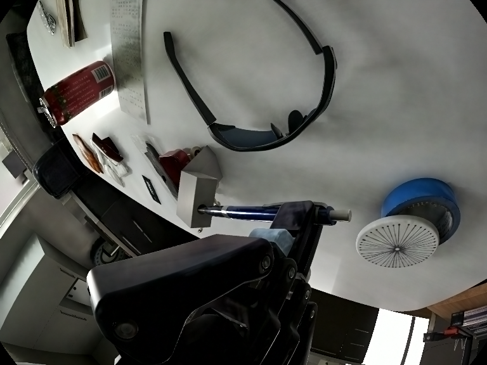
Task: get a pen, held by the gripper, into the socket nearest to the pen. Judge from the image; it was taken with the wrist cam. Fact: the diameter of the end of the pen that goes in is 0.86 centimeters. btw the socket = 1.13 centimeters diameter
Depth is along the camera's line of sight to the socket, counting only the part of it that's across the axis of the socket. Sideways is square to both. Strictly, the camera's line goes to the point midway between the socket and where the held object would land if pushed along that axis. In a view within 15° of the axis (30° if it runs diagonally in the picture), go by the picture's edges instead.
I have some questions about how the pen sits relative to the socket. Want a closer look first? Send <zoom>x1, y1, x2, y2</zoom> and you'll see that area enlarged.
<zoom>130, 160, 230, 260</zoom>
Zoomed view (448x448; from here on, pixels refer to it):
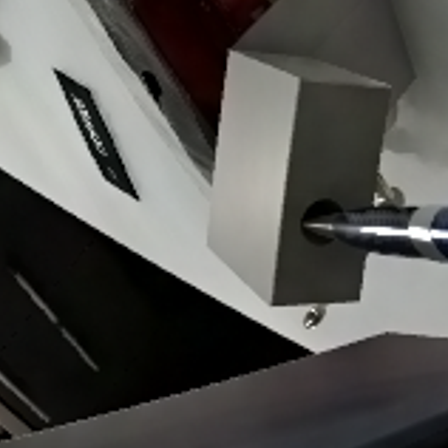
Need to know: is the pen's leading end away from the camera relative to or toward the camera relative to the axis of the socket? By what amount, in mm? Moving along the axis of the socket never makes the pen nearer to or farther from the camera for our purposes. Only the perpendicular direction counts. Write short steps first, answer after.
Leading end at (306, 224), socket at (323, 222)
Gap along the axis ≈ 2.2 mm
Pushed straight in, it lands at (302, 221)
Its miss has a component of 17.7 px toward the camera
Scale that way ≈ 3.68 px/mm
Offset = 17.7 / 3.68 = 4.8 mm
Answer: 4.8 mm toward
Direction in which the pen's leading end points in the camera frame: [-0.69, 0.07, 0.72]
